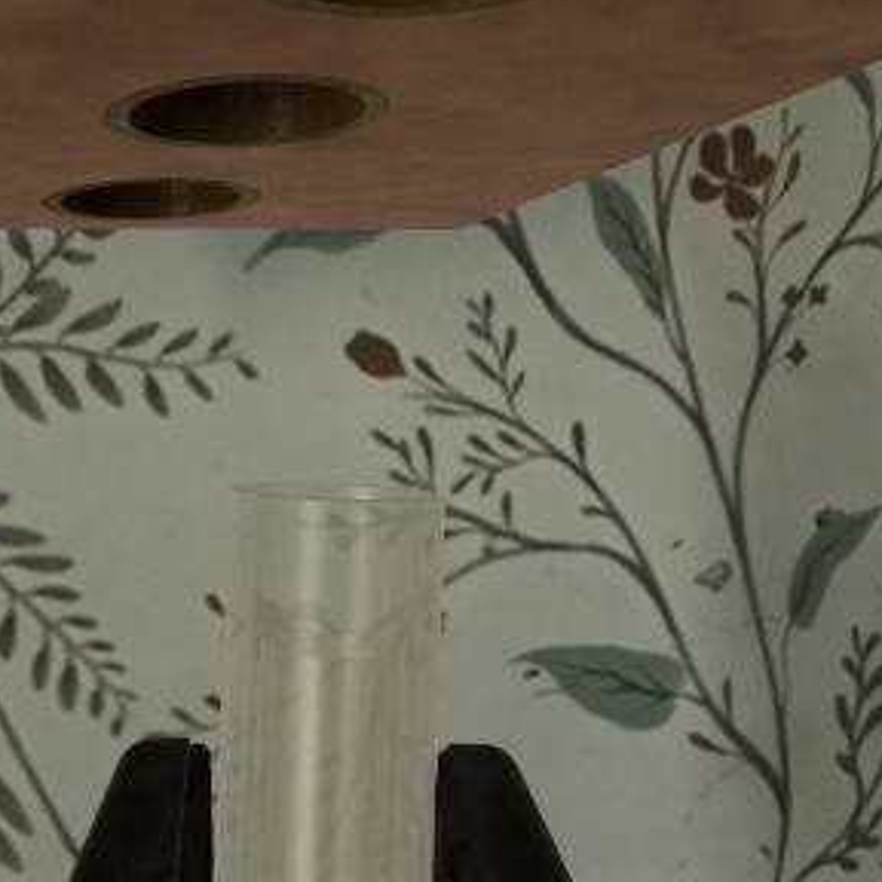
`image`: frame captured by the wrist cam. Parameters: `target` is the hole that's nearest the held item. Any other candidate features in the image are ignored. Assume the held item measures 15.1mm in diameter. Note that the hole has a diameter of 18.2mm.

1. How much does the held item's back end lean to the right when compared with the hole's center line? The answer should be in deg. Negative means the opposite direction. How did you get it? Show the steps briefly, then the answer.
Leading end at (337, 490)
20 mm back along its center line: (327, 786)
If it were straight, that would be at (355, 789)
The difference has a component of 27.8 px to the left
At about 14.6 px/mm, that's 27.8 / 14.6 = 1.9 mm
Its back end leans asin(1.9 / 20) = 5° that way, so its leading end points to the right
Answer: -5
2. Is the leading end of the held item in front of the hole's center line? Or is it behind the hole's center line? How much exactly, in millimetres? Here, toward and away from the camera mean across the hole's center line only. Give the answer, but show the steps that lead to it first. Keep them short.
Leading end at (337, 490), hole at (247, 114)
Gap along the axis ≈ 28.4 mm
Pushed straight in, it lands at (314, 101)
Its miss has a component of 9.3 px toward the viewer
Scale that way ≈ 3.41 px/mm
Offset = 9.3 / 3.41 = 2.7 mm
Answer: in front, 2.7 mm
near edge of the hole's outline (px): (242, 81)
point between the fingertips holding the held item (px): (319, 816)
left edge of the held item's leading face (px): (230, 486)
